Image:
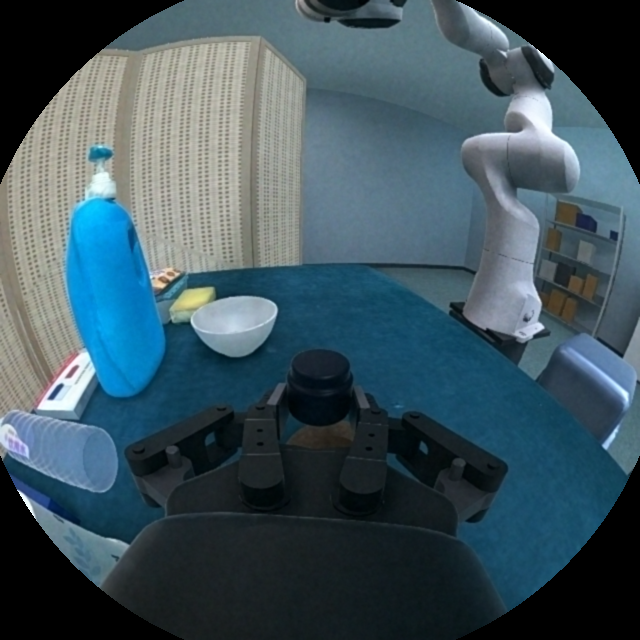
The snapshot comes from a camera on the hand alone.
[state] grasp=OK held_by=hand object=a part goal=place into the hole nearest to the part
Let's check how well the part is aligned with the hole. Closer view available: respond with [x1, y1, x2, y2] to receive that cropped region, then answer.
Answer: [220, 370, 410, 560]
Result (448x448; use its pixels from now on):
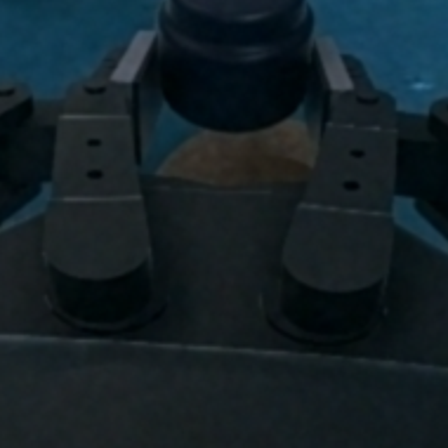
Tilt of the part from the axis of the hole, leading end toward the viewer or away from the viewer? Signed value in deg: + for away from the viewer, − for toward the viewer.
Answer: -7
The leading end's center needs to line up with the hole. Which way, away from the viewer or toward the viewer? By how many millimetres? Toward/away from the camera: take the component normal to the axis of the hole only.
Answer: toward, 19 mm
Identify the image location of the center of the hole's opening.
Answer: [271, 209]
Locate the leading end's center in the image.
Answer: [233, 87]
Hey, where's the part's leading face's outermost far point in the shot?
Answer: [238, 45]
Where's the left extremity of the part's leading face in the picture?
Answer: [162, 80]
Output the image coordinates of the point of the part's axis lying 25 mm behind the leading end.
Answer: [236, 12]
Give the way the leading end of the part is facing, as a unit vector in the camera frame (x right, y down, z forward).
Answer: [-0.03, 0.94, 0.33]
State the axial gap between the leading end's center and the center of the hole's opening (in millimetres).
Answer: 33 mm
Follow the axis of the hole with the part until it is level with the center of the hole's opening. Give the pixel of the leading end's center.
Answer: [231, 155]
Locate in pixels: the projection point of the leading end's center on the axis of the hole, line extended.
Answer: [279, 144]
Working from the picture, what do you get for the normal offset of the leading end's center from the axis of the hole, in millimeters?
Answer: 23 mm
